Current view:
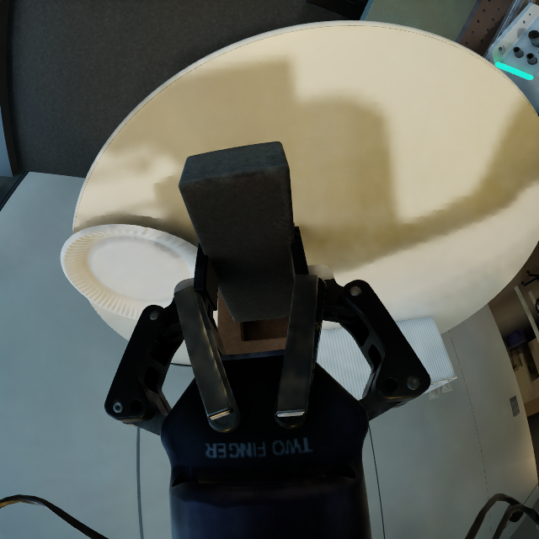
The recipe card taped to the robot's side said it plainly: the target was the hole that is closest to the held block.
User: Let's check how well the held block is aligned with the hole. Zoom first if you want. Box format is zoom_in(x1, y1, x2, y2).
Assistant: zoom_in(130, 130, 440, 440)
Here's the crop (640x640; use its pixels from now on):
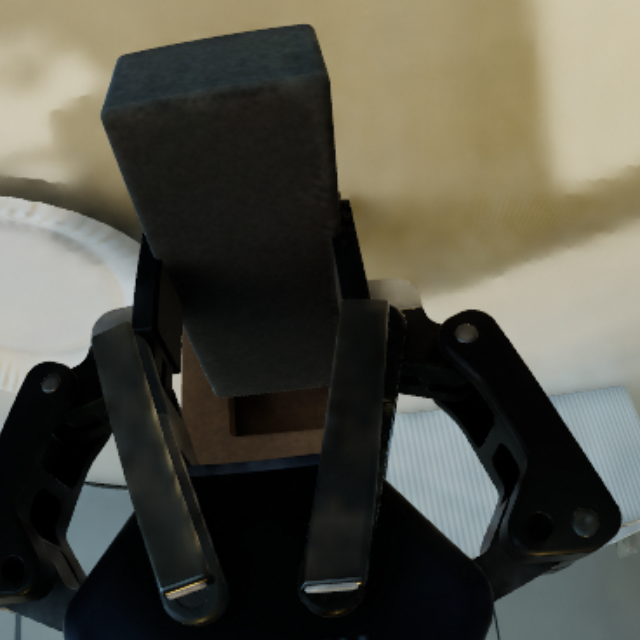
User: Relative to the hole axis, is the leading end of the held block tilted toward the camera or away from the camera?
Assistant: Toward
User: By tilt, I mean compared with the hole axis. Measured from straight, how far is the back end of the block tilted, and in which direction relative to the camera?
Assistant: 3.1°, away from the camera
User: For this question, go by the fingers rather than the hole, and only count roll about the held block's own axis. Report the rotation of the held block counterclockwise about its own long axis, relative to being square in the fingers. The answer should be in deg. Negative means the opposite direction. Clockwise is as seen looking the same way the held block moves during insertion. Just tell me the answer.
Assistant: 0.9
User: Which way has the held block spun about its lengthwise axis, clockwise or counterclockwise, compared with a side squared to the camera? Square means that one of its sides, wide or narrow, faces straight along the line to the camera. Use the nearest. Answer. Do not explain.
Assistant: Clockwise
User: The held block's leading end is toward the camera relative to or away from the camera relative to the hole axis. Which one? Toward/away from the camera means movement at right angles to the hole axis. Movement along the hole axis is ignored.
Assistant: Away
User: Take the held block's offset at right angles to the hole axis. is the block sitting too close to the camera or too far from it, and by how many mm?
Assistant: too far from the camera, 2.3 mm
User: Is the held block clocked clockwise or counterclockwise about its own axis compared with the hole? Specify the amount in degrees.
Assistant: 1.0° counterclockwise
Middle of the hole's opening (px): (289, 398)
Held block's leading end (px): (278, 361)
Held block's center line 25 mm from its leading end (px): (270, 323)
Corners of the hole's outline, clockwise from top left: (227, 371), (346, 358), (355, 424), (229, 438)
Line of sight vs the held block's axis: 32.2°
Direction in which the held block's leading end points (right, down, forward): [0.10, 0.62, 0.78]
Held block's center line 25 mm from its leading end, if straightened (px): (271, 326)
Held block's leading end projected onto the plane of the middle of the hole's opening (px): (286, 393)
